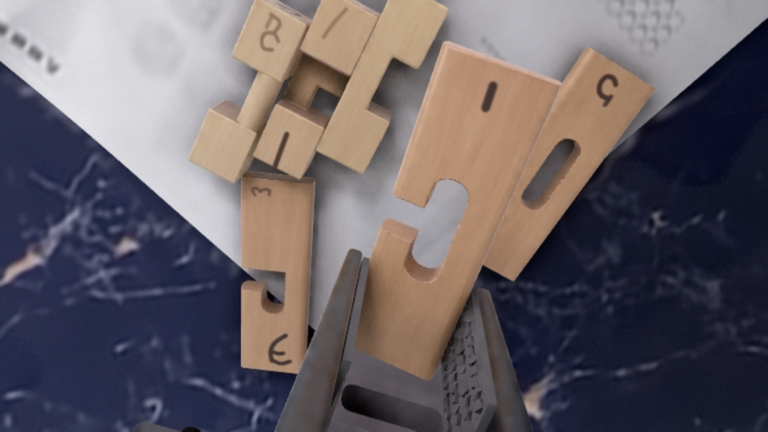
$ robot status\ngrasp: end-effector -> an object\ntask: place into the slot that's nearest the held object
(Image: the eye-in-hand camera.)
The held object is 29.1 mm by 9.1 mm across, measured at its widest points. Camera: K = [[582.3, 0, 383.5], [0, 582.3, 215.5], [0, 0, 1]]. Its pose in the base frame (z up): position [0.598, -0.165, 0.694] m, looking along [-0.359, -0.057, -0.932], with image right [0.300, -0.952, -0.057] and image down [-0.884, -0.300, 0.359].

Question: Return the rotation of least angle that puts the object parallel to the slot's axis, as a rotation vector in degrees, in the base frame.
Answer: [0, 4, 0]
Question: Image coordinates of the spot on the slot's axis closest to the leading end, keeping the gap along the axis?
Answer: (409, 366)
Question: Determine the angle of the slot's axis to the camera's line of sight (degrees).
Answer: 52.0 degrees
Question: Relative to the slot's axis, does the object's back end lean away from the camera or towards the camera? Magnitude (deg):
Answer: Towards, 4.2 degrees
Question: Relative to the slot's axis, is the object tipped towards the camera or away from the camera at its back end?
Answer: Towards
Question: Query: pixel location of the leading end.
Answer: (388, 354)
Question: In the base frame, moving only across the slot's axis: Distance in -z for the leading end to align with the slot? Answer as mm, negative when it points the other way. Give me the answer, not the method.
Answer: -3.1
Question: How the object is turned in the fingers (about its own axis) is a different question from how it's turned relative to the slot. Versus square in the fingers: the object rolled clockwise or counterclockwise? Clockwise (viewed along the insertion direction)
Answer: Clockwise
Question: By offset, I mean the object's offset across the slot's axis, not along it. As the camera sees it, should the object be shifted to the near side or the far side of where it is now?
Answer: the near side
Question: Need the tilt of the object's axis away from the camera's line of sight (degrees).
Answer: 52.4 degrees
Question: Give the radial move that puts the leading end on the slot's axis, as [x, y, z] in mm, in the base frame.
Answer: [0.0, -6.6, 3.1]
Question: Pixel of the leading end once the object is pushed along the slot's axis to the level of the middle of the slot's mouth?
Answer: (372, 397)
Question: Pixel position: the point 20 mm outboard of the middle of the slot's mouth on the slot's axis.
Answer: (413, 357)
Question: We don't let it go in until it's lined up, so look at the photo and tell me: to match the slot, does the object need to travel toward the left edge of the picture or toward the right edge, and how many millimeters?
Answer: Toward the right edge, 7.0 mm
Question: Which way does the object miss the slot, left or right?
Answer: left
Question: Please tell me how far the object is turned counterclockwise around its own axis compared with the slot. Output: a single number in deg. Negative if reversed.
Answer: -12.0
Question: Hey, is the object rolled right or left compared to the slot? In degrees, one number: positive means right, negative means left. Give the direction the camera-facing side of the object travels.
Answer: -12.0
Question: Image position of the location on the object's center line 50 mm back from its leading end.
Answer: (444, 210)
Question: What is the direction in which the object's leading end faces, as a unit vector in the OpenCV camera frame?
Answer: [-0.29, 0.86, 0.43]
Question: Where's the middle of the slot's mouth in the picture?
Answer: (392, 409)
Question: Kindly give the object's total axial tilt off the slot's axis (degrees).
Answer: 4.2 degrees
